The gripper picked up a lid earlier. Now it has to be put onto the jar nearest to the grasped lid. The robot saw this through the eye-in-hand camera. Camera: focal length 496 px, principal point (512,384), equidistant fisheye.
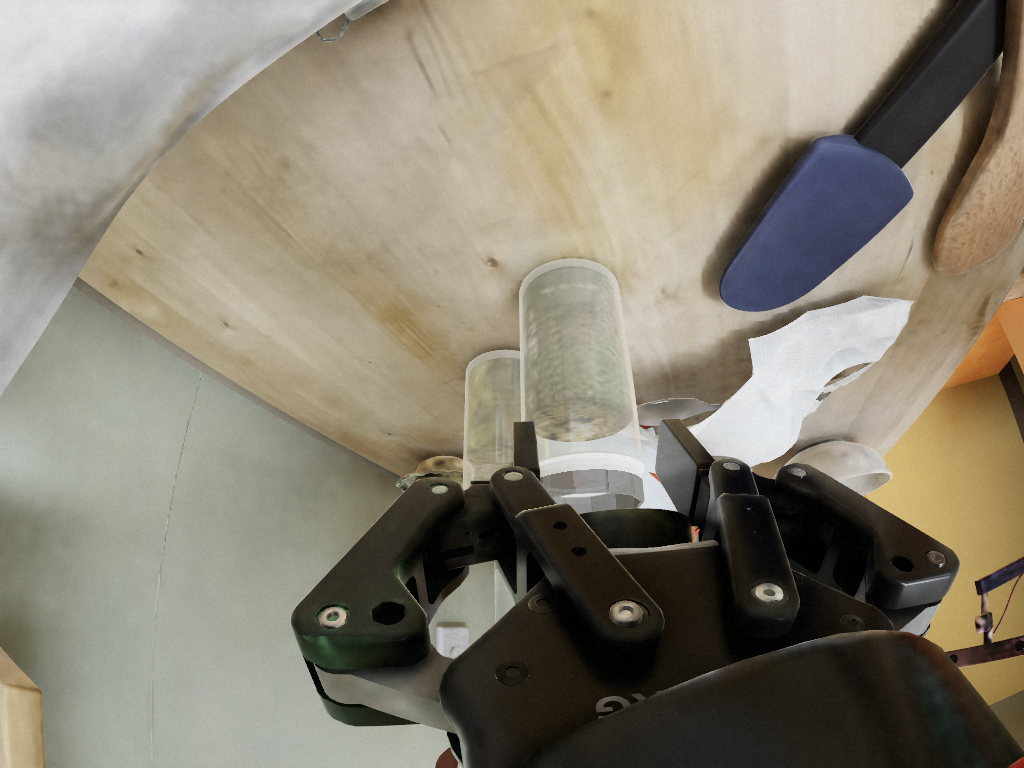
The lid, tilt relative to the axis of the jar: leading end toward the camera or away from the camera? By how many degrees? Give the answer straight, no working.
Away, 3 deg
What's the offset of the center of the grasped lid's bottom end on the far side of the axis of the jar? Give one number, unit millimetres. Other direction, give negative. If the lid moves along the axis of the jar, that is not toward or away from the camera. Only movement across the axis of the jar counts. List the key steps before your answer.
Leading end at (609,532), jar at (584,508)
Gap along the axis ≈ 15.4 mm
Pushed straight on, it lands at (605,485)
Its miss has a component of 21.1 px toward the camera
Scale that way ≈ 0.74 px/mm
Offset = 21.1 / 0.74 = 28.5 mm
=> -28.5
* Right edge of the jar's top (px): (643,502)
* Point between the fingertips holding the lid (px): (595,444)
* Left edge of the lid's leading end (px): (527,538)
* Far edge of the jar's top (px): (586,521)
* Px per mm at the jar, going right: 2.7
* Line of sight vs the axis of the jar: 76 deg
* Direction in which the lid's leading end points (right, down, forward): [-0.01, -0.85, 0.53]
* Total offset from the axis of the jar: 29.5 mm
